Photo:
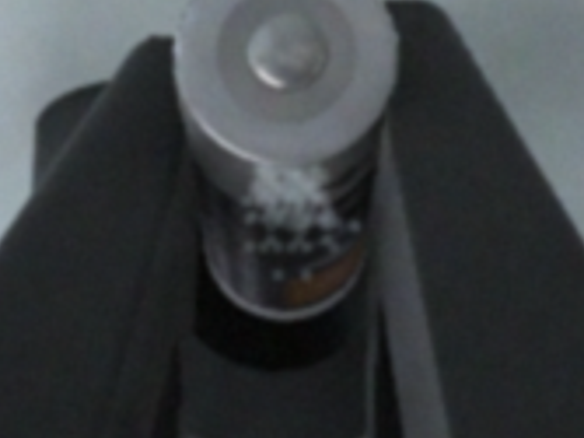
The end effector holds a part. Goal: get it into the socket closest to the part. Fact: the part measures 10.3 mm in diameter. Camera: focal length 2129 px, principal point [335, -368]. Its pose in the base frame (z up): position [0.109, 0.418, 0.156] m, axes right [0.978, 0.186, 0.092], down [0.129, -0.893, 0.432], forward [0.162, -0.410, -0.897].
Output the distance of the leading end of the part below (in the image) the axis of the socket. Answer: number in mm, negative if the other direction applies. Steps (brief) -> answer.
Leading end at [286, 237], socket at [273, 251]
Gap along the axis ≈ 2.7 mm
Pushed straight in, it lands at [277, 249]
Its miss has a component of 2.2 px up in the image
Scale that way ≈ 15.59 px/mm
Offset = 2.2 / 15.59 = 0.1 mm
Final answer: -0.1

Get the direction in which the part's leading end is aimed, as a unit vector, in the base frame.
[0.18, -0.77, -0.61]

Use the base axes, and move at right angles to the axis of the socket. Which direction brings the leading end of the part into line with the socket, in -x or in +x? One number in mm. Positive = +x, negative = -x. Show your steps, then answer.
Move right ≈ -0.3 mm, along [1.00, 0.00, -0.03]
Move down in the image ≈ 0.1 mm, along [0.02, -0.54, 0.84]
x: -0.3 × 1.0 + 0.1 × 0.02 = -0.3 mm
Final answer: -0.3

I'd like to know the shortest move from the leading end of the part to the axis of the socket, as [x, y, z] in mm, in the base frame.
[-0.3, -0.1, 0.1]

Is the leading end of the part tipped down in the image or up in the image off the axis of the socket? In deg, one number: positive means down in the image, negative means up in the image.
-5

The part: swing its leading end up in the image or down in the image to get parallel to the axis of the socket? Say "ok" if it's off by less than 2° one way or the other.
down

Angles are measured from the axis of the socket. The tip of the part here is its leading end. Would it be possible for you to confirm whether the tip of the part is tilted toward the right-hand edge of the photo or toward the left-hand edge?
It is tilted toward the right-hand edge.

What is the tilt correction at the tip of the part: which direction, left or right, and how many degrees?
Left, 11°

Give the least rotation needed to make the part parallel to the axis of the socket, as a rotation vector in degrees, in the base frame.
[-5, 6, -9]

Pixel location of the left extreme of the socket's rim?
[158, 244]

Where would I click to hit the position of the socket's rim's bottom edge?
[271, 371]

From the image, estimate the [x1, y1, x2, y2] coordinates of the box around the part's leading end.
[205, 156, 366, 321]

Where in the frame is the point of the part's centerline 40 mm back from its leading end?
[286, 71]

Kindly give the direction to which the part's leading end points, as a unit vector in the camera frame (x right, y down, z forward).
[-0.02, 0.45, 0.89]

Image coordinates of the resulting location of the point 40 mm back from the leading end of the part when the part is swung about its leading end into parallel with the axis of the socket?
[451, 6]

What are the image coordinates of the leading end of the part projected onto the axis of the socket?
[281, 239]
